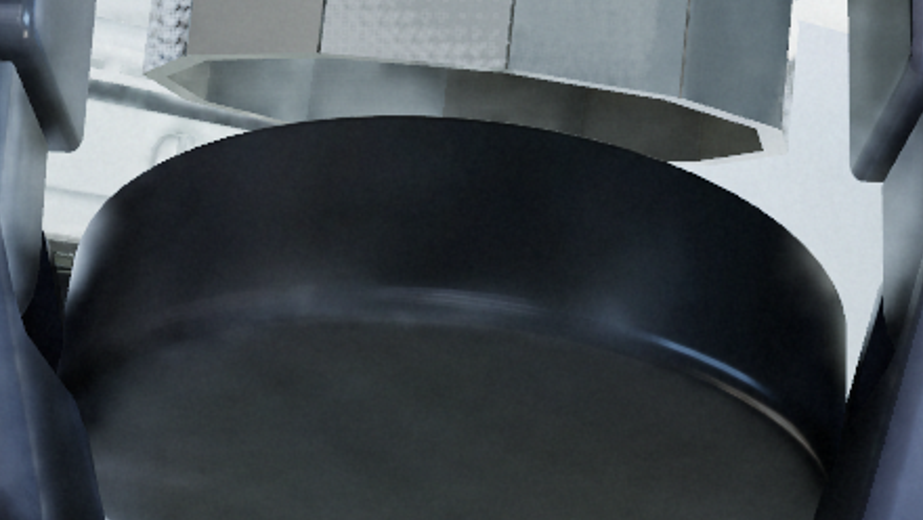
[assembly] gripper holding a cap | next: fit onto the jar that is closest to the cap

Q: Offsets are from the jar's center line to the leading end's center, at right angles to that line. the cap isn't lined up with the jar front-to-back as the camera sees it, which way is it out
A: forward, toward the camera
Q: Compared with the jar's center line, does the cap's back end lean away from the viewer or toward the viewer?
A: Toward
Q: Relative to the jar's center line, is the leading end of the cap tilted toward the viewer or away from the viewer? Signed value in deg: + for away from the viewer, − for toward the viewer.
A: +24
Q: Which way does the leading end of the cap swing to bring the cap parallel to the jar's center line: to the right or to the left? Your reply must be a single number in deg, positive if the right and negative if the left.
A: +1
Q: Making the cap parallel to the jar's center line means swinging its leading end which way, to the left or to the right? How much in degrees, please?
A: 1° right
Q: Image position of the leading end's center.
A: (457, 315)
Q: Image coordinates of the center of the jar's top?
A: (467, 114)
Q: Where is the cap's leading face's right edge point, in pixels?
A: (841, 355)
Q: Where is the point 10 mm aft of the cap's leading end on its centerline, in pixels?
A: (442, 475)
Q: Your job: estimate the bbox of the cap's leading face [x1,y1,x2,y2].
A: [75, 110, 847, 475]
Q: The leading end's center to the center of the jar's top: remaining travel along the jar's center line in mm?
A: 12 mm
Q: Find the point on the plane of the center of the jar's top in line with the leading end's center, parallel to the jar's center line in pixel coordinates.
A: (480, 111)
